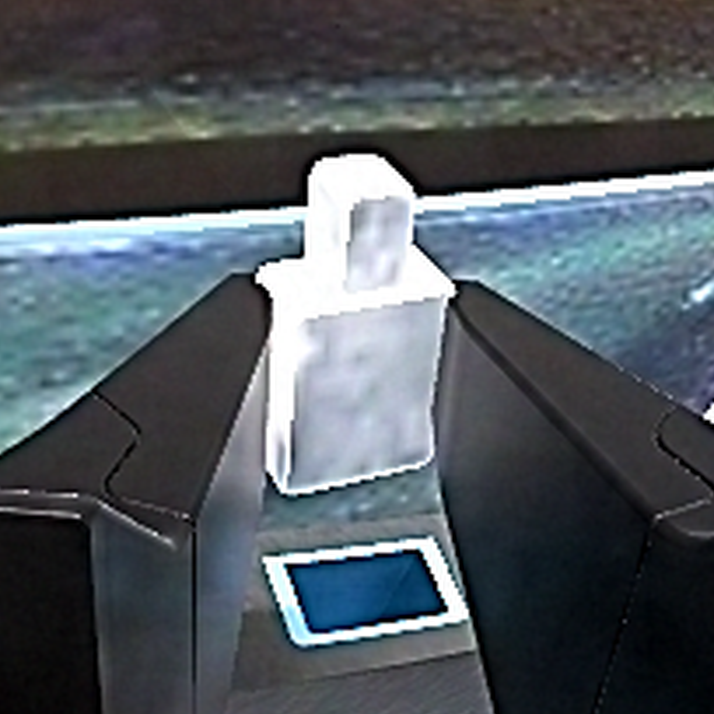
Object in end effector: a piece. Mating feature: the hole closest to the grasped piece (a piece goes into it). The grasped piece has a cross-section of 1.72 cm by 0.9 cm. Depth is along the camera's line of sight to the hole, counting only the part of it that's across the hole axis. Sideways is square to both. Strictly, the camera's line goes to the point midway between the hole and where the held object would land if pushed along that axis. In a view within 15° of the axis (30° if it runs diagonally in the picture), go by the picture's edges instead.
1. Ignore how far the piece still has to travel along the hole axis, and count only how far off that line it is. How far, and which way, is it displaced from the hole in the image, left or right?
9.2 mm left
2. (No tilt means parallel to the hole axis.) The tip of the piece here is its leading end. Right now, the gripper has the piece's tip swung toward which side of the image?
Right
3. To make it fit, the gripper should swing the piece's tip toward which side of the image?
Left
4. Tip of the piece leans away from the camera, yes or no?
No
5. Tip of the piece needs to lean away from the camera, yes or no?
Yes
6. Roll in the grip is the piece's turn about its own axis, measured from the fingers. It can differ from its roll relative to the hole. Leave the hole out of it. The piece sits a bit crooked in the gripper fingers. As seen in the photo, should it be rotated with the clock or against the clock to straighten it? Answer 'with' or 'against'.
with
